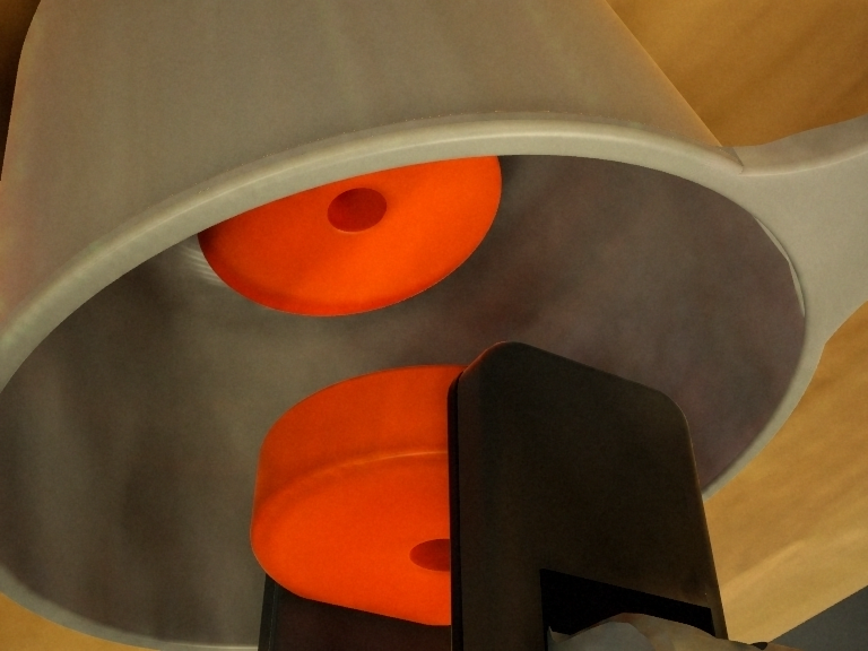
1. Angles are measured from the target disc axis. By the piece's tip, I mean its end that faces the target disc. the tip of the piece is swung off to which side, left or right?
right
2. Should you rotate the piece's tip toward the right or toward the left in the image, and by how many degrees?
Toward the left, 14°
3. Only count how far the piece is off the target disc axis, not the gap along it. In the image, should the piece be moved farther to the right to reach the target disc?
No
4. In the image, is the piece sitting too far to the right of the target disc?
Yes
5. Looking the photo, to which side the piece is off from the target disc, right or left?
Right
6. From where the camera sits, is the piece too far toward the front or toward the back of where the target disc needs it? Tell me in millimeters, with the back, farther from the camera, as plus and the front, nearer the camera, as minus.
+3 mm
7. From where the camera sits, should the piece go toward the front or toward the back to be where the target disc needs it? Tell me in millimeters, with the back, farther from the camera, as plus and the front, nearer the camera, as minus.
-3 mm
